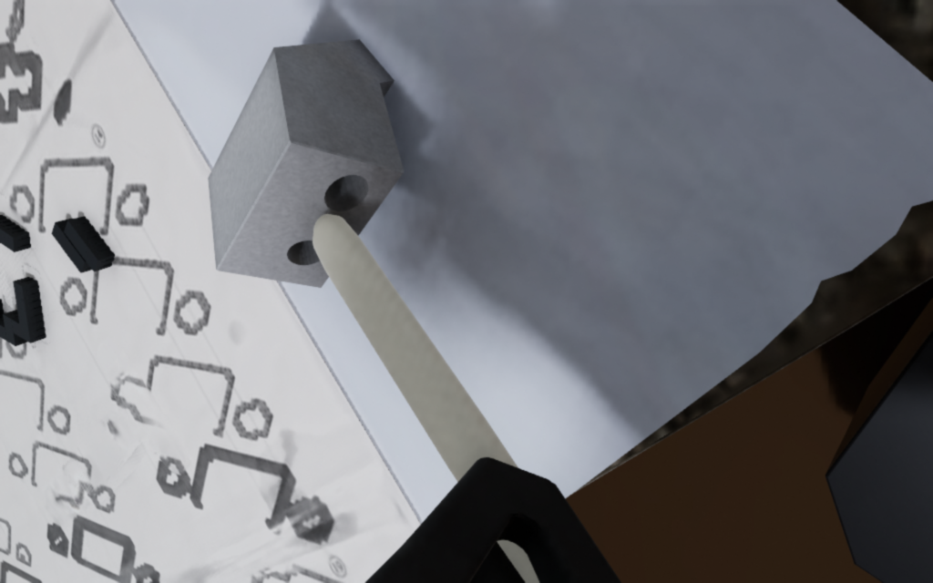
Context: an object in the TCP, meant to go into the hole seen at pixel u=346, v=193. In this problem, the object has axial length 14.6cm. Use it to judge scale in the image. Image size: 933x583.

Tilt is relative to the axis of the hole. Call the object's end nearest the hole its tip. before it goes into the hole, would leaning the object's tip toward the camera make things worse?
no
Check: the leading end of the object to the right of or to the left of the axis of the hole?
Left
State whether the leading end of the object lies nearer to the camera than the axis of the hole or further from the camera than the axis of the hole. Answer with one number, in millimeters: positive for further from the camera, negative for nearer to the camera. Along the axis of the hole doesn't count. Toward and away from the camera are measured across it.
7.8
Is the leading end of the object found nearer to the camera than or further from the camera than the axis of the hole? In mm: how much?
7.8 mm further
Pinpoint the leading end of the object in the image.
[323, 225]
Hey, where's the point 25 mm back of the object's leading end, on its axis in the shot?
[363, 284]
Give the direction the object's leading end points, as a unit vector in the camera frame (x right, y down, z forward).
[-0.47, -0.59, 0.65]
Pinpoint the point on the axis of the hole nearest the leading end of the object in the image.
[347, 199]
